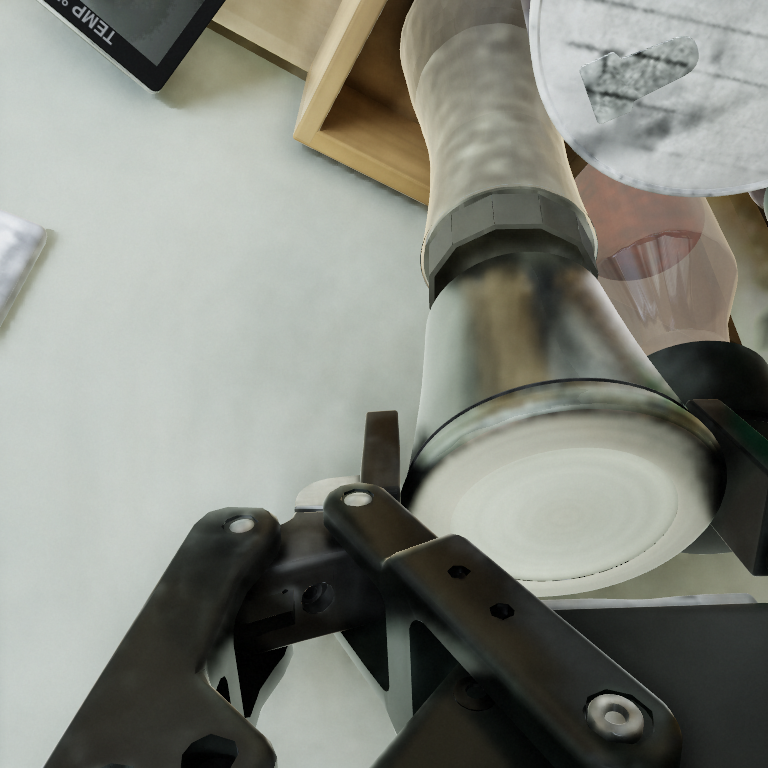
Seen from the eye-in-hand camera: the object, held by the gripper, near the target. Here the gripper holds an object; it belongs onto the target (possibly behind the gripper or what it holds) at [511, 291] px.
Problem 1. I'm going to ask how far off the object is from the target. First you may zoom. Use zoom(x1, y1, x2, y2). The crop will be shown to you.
zoom(220, 150, 690, 620)
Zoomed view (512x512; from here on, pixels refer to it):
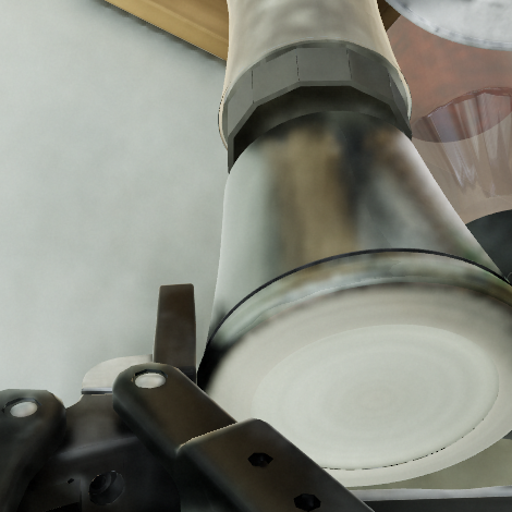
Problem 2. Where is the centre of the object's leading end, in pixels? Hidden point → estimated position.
[322, 194]
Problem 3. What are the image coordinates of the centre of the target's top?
[317, 154]
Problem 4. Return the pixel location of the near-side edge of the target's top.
[308, 79]
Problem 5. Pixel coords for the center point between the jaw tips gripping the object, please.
[341, 309]
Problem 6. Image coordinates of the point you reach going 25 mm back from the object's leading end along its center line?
[339, 266]
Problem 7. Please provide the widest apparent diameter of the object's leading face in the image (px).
202
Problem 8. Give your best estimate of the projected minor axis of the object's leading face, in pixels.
151
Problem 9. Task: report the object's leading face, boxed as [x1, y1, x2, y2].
[223, 109, 423, 264]
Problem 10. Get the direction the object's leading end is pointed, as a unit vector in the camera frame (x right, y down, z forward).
[-0.02, -0.69, 0.72]
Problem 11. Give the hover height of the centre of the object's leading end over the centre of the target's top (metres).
0.005
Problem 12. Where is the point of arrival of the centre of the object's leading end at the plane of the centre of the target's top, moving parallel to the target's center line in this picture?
[320, 178]
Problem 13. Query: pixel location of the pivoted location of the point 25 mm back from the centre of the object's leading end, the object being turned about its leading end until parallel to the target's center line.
[331, 274]
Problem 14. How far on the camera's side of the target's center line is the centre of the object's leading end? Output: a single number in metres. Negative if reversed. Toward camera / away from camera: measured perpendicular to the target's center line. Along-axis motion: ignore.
-0.008
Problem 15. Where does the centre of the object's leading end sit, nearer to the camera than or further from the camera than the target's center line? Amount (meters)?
0.008 m further
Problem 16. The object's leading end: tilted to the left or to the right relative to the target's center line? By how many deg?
4 deg left
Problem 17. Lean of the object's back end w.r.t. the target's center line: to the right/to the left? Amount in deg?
4 deg right
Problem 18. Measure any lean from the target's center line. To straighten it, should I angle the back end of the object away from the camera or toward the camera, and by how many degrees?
Away from the camera, 5 degrees
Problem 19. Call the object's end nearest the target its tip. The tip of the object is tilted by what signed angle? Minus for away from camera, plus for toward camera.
-5°
